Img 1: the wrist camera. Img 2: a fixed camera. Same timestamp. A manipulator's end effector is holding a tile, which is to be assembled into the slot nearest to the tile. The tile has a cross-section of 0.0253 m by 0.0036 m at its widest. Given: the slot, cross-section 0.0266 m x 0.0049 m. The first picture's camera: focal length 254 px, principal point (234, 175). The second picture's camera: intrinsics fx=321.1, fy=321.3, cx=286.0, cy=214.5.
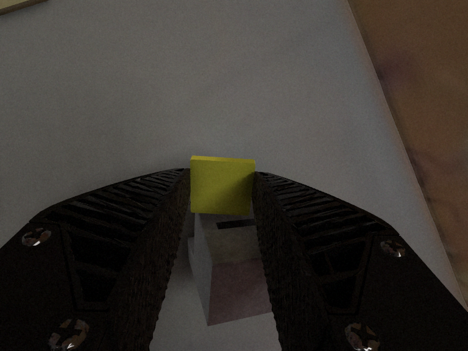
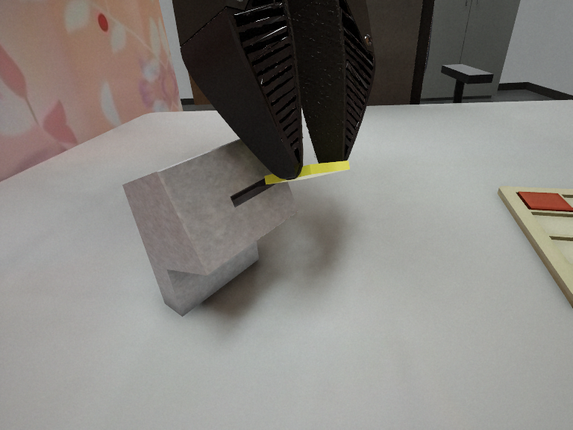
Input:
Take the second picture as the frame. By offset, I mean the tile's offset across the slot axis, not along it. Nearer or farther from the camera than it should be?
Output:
farther
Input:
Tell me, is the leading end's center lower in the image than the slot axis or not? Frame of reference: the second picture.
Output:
No
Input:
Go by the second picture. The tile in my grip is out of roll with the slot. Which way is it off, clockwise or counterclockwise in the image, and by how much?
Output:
Clockwise, by 16°.
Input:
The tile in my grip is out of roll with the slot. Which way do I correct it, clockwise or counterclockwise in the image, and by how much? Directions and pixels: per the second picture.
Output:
Counterclockwise, by 16°.
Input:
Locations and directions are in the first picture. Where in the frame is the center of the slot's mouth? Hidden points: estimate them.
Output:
(245, 222)
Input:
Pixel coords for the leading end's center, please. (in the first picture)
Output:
(220, 211)
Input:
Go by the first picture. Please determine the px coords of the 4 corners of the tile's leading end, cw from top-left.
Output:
(191, 207), (248, 210), (249, 215), (190, 212)
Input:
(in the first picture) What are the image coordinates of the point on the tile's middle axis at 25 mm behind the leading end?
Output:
(223, 160)
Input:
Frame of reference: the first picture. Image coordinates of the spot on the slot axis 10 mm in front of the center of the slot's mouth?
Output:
(247, 205)
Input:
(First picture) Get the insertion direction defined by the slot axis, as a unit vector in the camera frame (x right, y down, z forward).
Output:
[-0.09, 0.88, 0.46]
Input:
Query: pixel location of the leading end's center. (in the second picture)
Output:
(285, 177)
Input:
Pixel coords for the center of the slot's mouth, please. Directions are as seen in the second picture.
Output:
(255, 189)
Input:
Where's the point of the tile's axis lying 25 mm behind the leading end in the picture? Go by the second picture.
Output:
(331, 167)
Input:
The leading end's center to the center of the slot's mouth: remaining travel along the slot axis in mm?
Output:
7 mm
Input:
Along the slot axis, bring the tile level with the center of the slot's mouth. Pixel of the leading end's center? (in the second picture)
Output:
(274, 180)
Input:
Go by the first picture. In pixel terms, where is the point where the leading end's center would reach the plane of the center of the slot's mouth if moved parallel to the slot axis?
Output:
(219, 225)
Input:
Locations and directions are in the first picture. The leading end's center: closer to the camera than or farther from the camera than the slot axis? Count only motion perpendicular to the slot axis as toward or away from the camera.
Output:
Closer
